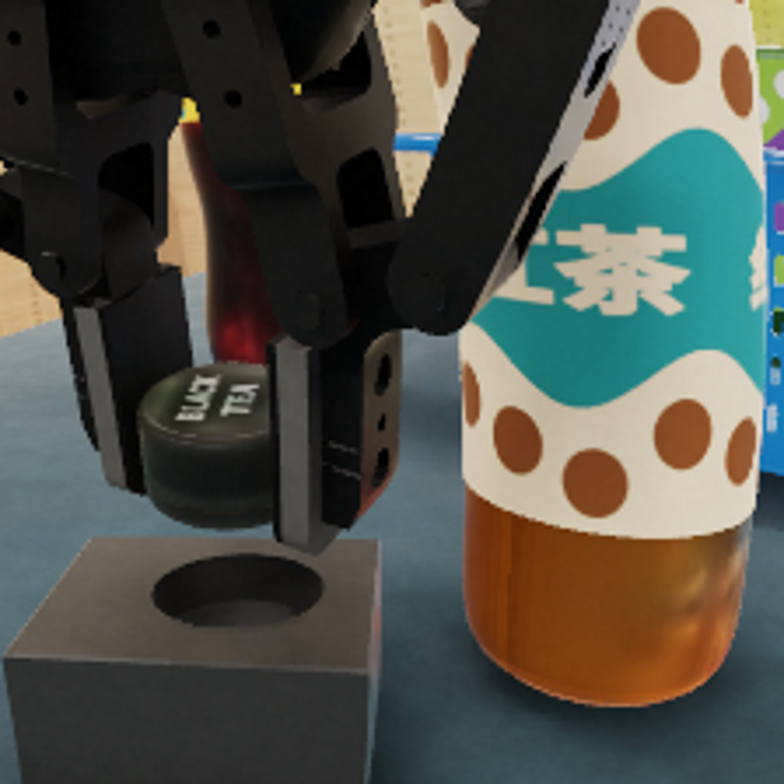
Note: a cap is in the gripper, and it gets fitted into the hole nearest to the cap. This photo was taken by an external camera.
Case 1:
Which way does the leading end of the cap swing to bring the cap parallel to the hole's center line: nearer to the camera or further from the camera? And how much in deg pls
Nearer, 14°

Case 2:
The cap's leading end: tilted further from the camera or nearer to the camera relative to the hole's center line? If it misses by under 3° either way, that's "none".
Further

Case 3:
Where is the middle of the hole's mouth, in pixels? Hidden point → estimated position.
(237, 588)

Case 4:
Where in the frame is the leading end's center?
(231, 481)

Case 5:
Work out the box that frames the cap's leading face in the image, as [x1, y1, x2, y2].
[147, 437, 316, 531]

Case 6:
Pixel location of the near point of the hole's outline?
(239, 627)

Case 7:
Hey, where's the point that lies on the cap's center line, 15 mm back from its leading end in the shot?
(223, 405)

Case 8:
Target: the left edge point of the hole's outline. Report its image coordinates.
(151, 593)

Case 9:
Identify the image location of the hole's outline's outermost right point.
(323, 583)

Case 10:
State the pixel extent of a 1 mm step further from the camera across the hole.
2.3

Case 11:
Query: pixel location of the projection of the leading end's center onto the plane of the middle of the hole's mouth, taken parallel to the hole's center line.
(238, 584)

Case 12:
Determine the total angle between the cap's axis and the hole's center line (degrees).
14°
